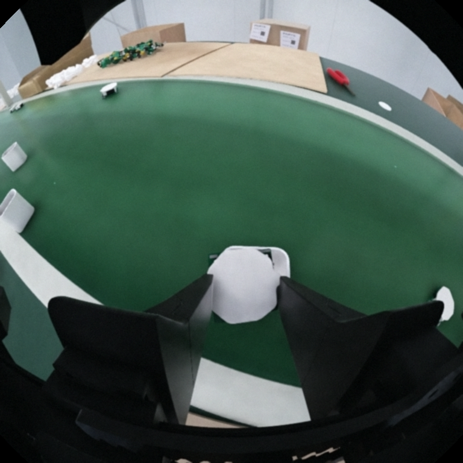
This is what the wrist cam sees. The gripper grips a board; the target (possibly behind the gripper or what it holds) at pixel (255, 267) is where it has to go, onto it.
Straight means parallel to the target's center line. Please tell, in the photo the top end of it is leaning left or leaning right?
right

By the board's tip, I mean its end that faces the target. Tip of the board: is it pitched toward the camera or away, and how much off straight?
Away, 11.0°

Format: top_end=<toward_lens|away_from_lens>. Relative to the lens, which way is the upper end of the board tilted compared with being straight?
top_end=toward_lens

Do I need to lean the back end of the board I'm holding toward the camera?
No.

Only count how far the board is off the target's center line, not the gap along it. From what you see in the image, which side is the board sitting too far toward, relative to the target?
The left

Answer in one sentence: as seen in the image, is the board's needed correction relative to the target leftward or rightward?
Its needed correction is rightward.

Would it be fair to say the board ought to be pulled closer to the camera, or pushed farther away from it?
pushed
